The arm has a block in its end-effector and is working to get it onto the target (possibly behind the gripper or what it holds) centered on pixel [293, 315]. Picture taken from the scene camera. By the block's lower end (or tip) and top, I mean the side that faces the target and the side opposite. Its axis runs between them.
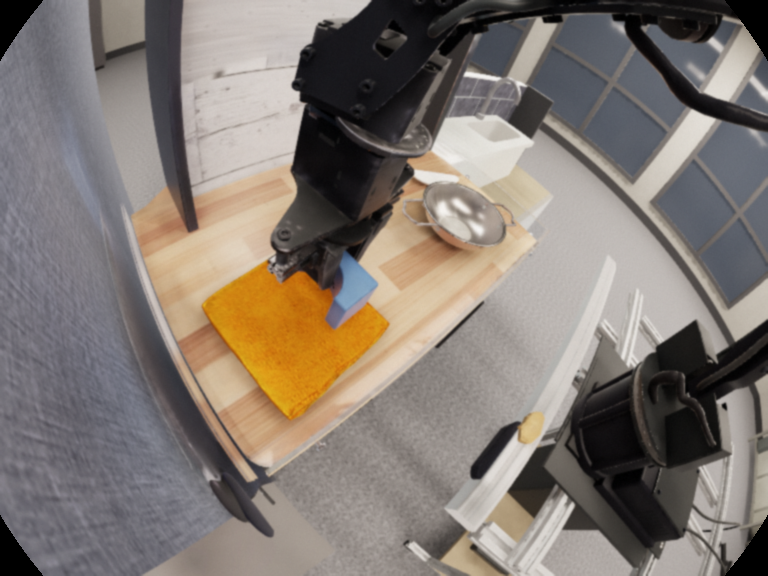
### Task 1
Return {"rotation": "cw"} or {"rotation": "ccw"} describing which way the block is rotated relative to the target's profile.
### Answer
{"rotation": "cw"}
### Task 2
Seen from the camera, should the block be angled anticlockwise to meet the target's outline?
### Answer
Yes
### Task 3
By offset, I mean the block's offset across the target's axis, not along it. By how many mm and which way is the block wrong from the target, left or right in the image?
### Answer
16.6 mm right
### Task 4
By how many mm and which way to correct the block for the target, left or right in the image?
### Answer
16.6 mm left
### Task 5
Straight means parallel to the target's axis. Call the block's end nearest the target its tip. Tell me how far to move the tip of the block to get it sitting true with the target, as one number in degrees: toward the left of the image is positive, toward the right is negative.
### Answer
-4°
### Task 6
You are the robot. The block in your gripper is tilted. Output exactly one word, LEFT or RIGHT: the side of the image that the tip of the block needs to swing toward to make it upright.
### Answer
RIGHT
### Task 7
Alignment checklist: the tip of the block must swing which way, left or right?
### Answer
right
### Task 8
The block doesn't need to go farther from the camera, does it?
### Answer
No, it doesn't.
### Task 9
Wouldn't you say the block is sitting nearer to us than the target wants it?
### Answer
No
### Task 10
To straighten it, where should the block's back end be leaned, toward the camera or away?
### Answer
It should be leaned away from the camera.
